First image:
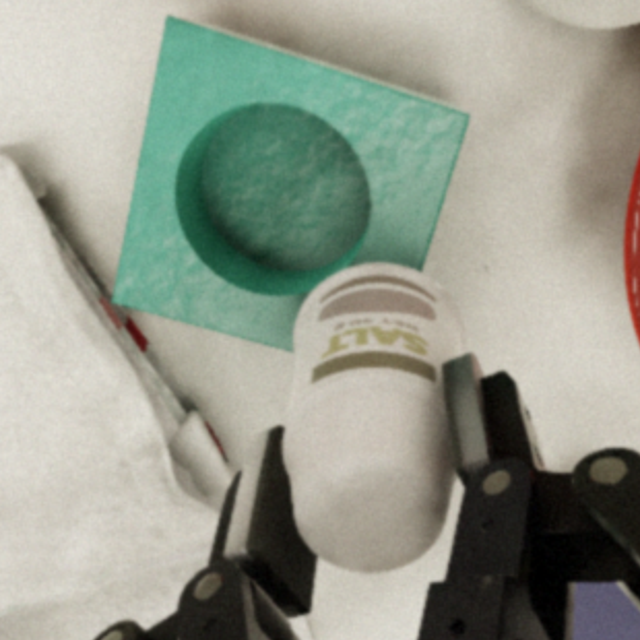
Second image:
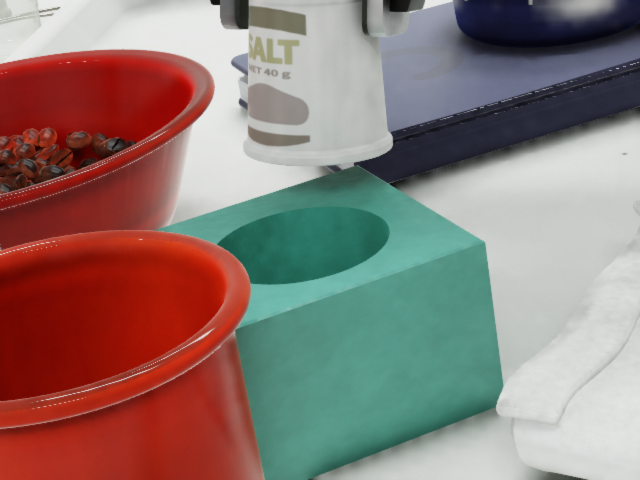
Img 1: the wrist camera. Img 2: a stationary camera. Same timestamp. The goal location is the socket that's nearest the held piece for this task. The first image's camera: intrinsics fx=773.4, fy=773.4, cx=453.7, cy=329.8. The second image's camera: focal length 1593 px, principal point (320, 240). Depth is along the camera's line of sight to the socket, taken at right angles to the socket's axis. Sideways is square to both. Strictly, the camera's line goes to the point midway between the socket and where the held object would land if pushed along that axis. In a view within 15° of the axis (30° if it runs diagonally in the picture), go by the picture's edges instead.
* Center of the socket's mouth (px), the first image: (273, 202)
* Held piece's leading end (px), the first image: (380, 340)
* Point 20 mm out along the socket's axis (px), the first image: (259, 216)
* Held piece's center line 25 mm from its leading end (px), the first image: (377, 391)
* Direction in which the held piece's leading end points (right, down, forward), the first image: [-0.06, -0.47, 0.88]
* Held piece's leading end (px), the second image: (318, 147)
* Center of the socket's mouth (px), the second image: (299, 243)
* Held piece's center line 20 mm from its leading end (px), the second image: (315, 83)
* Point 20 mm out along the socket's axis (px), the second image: (288, 178)
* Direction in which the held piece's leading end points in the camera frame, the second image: [0.04, 0.96, 0.29]
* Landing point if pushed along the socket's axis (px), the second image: (323, 182)
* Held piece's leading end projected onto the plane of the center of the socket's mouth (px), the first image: (382, 327)
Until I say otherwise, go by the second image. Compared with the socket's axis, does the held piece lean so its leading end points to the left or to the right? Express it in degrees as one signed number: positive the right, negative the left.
-7
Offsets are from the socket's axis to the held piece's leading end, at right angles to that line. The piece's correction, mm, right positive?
-10.1 mm
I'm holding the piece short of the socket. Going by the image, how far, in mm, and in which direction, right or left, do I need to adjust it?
10.1 mm, left
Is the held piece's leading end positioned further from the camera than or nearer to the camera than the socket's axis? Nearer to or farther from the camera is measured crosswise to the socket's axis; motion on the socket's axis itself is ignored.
Further
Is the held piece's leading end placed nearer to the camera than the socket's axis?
No
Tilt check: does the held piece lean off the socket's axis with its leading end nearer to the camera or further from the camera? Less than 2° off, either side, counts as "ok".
Nearer
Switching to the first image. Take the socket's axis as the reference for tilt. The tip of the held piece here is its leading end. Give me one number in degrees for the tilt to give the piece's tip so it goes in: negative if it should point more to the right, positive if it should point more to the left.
-4°
